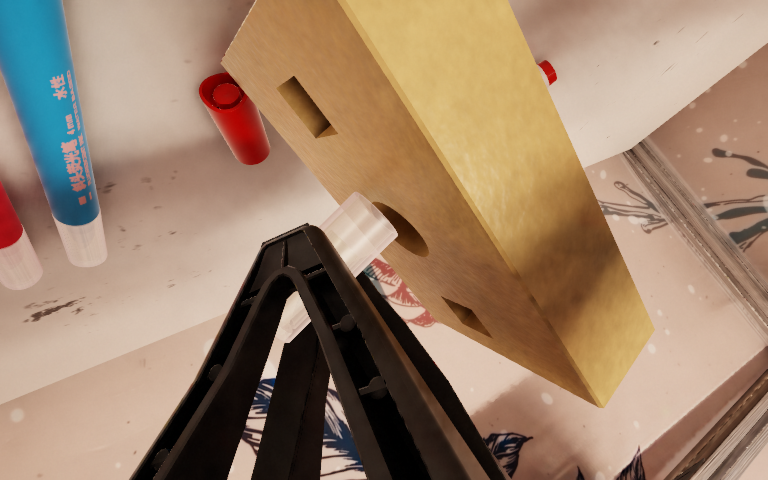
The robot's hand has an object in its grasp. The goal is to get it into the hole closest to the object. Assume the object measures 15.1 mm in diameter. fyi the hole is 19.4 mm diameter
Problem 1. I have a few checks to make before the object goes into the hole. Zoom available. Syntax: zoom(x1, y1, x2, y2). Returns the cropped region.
zoom(250, 160, 470, 380)
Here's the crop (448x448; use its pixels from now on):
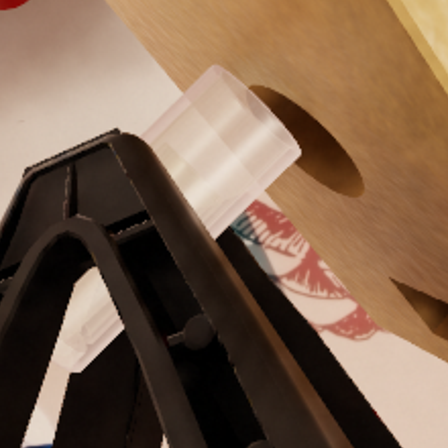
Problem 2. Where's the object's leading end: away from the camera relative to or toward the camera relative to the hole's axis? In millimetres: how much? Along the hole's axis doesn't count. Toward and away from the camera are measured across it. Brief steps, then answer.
Leading end at [257, 109], hole at [303, 142]
Gap along the axis ≈ 1.7 mm
Pushed straight in, it lands at [266, 100]
Its miss has a component of 5.2 px toward the camera
Scale that way ≈ 2.44 px/mm
Offset = 5.2 / 2.44 = 2.1 mm
Answer: toward, 2.1 mm
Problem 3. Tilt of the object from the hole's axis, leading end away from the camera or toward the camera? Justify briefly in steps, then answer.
If it were straight, the object would be seen about 73° from end-on
It's seen about 82° from end-on
Its back end leans 82 - 73 = 9° away from the camera, so its leading end points toward the camera
Answer: toward
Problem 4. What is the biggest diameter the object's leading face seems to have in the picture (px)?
125 px
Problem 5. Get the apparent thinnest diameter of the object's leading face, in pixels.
17 px
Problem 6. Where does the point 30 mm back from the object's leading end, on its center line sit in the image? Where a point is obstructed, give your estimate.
[76, 287]
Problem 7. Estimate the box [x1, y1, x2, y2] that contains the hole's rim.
[245, 84, 364, 197]
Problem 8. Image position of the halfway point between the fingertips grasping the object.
[128, 202]
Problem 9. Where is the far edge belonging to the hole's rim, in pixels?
[287, 156]
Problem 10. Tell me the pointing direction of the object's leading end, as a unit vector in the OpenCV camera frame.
[0.70, -0.70, 0.10]
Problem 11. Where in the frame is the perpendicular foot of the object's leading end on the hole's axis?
[294, 152]
